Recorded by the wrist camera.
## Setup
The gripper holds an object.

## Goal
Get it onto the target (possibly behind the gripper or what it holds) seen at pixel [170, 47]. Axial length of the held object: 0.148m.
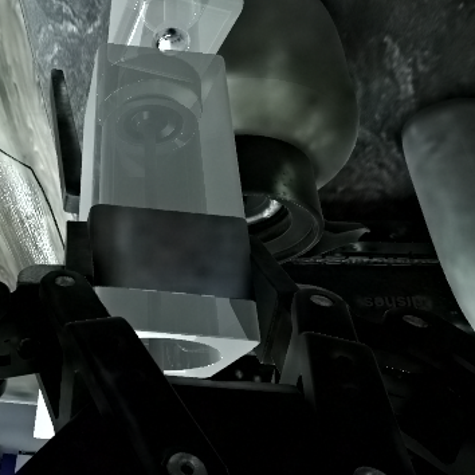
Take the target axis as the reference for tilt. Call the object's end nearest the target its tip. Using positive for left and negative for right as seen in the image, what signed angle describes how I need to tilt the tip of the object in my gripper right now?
-2°
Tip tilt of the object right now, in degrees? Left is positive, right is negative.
+2°
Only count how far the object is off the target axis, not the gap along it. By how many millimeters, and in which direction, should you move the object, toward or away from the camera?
2.3 mm away from the camera
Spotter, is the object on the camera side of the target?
Yes
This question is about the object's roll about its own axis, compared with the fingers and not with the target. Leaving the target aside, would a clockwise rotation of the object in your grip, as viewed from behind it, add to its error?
Yes
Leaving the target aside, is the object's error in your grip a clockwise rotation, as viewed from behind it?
Yes
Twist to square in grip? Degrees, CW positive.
-3°
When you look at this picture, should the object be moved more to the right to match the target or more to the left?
right
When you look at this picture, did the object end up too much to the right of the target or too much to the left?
left
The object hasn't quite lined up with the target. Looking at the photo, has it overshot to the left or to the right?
It has overshot to the left.
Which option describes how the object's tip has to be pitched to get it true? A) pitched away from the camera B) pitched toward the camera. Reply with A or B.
A
